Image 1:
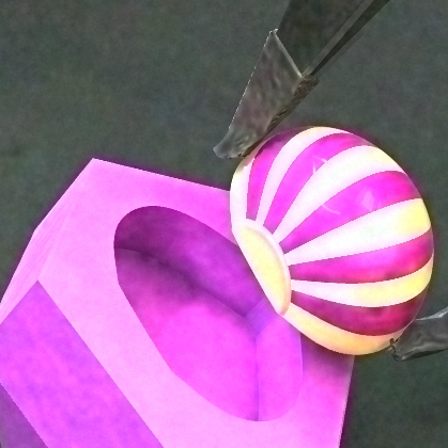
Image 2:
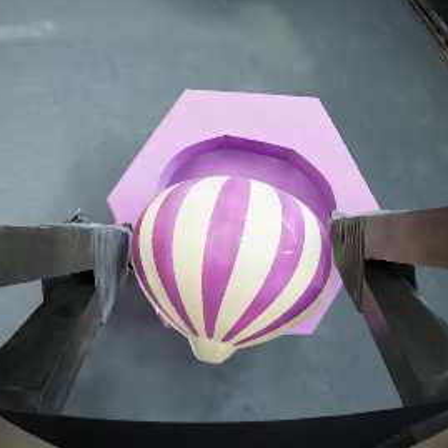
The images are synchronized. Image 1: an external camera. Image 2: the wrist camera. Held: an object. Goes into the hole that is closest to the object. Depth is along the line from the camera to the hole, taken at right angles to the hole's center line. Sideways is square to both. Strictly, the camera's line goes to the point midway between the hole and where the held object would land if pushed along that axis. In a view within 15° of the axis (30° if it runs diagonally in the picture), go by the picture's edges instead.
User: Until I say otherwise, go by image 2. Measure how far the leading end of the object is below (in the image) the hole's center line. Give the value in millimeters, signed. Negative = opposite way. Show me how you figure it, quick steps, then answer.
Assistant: Leading end at (230, 265), hole at (246, 208)
Gap along the axis ≈ 22.1 mm
Pushed straight in, it lands at (230, 266)
Its miss has a component of 57.7 px toward the bottom of the picture
Scale that way ≈ 3.0 px/mm
Offset = 57.7 / 3.0 = 19.2 mm
Answer: 19.2

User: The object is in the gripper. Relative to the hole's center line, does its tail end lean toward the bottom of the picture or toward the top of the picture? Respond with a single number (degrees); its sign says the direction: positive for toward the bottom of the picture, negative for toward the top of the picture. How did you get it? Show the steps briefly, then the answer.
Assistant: Leading end at (230, 265)
30 mm back along its center line: (227, 224)
If it were straight, that would be at (232, 263)
The difference has a component of 39.2 px toward the top of the picture
At about 4.47 px/mm, that's 39.2 / 4.47 = 8.8 mm
Its tail end leans asin(8.8 / 30) = 17° that way, so its leading end points toward the bottom of the picture
Answer: -17

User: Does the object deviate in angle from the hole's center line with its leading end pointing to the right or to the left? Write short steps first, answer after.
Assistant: Leading end at (230, 265)
30 mm back along its center line: (227, 224)
If it were straight, that would be at (232, 263)
The difference has a component of 4.5 px to the left
At about 4.5 px/mm, that's 4.5 / 4.5 = 1.0 mm
Its tail end leans asin(1.0 / 30) = 2° that way, so its leading end points to the right
Answer: Right

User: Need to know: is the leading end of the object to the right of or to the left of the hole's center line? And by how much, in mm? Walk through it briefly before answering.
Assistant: Leading end at (230, 265), hole at (246, 208)
Gap along the axis ≈ 22.1 mm
Pushed straight in, it lands at (230, 266)
Its miss has a component of 16.0 px to the left
Scale that way ≈ 3.02 px/mm
Offset = 16.0 / 3.02 = 5.3 mm
Answer: Left, 5.3 mm

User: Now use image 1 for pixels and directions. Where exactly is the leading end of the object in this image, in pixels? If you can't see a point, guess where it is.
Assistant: (321, 248)

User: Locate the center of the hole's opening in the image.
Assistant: (212, 309)

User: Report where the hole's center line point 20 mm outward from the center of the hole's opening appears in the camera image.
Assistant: (261, 260)

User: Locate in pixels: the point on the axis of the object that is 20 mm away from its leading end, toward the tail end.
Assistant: (363, 208)

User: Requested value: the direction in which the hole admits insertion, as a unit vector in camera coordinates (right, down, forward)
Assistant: [-0.53, 0.54, 0.65]

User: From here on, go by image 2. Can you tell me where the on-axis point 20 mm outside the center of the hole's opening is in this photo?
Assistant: (249, 199)

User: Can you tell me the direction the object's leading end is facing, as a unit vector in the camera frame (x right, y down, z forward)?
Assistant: [0.00, 0.52, 0.86]

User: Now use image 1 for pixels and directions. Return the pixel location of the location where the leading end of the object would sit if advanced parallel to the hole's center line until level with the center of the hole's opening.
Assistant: (267, 300)
